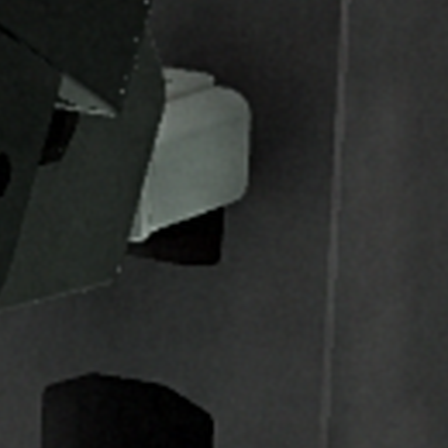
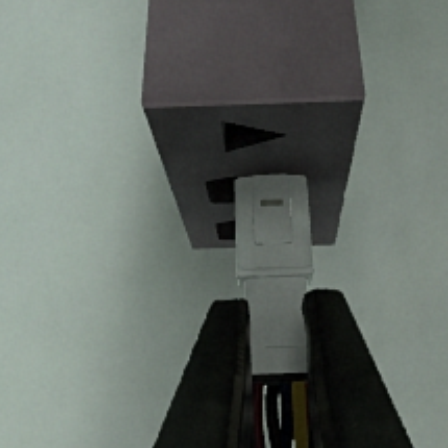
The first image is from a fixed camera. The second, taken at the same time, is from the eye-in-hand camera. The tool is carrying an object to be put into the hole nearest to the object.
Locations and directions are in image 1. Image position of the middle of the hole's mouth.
x=138, y=173

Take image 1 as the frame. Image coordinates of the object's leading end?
x=179, y=131

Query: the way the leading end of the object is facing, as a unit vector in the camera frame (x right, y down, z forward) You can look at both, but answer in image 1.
[0.49, -0.16, 0.86]

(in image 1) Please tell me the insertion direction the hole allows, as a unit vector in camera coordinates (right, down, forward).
[0.49, -0.14, 0.86]

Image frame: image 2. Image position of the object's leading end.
x=270, y=183

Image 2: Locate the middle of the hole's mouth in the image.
x=250, y=190

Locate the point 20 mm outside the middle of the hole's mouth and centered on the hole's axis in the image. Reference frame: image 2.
x=253, y=328

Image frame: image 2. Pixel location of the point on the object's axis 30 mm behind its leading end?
x=281, y=410

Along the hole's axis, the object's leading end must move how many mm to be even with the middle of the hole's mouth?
0 mm

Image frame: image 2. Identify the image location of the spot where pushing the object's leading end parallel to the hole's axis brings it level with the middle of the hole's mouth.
x=270, y=181

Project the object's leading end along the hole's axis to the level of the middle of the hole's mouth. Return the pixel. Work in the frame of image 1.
x=181, y=131

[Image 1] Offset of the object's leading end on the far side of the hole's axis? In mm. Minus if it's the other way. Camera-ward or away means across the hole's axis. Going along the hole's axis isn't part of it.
-4

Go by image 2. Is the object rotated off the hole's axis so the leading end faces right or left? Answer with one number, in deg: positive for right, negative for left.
-1

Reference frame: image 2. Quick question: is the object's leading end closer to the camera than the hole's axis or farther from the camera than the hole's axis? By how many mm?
Closer, 3 mm
